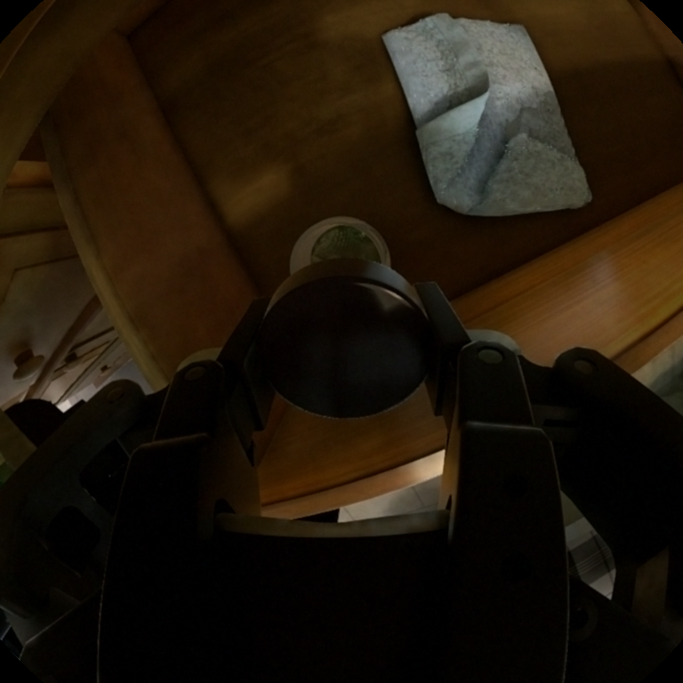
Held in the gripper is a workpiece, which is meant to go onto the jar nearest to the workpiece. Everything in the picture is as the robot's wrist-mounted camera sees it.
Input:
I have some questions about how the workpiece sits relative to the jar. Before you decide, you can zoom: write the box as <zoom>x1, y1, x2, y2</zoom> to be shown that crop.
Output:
<zoom>200, 190, 480, 470</zoom>
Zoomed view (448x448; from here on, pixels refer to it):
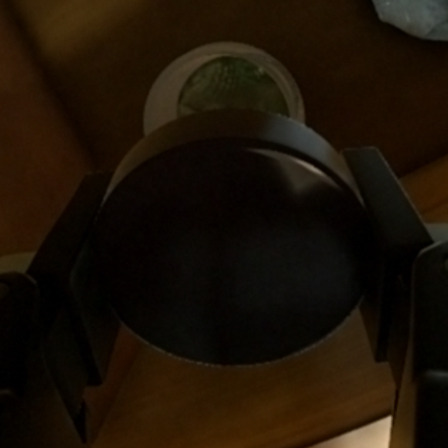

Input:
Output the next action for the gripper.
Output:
Tilt the workpiece's rear end 5 degrees to the left and 16 degrees toward the top of the picture, pivoting on its leading end. Move the workpiece 7.0 mm to the left and 13.4 mm toward the top of the picture. Then guide it straight on.
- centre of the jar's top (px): [220, 124]
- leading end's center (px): [232, 229]
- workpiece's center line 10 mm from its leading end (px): [232, 265]
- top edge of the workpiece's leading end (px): [233, 106]
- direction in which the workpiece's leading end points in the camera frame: [0.02, -0.58, 0.81]

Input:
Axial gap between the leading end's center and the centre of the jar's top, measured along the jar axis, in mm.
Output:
Hard to tell when looking along the axis: roughly 38 to 51 mm. A side view would settle it.
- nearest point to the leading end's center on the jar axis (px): [190, 150]
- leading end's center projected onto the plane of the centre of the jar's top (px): [248, 179]
